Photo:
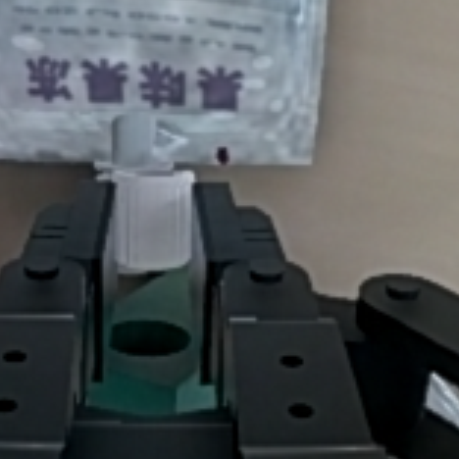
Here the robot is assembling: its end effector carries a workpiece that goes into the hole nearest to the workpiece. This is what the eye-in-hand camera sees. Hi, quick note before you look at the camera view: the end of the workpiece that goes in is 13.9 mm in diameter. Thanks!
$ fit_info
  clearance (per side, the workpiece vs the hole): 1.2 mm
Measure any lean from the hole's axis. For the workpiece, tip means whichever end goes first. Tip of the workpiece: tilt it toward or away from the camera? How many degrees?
Away, 10°
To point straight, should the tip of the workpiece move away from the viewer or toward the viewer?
away
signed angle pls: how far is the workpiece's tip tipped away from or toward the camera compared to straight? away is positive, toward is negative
-10°
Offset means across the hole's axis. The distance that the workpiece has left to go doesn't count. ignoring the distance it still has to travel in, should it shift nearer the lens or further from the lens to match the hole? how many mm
nearer the lens, 4 mm
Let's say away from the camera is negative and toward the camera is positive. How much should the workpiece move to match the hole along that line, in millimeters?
+4 mm
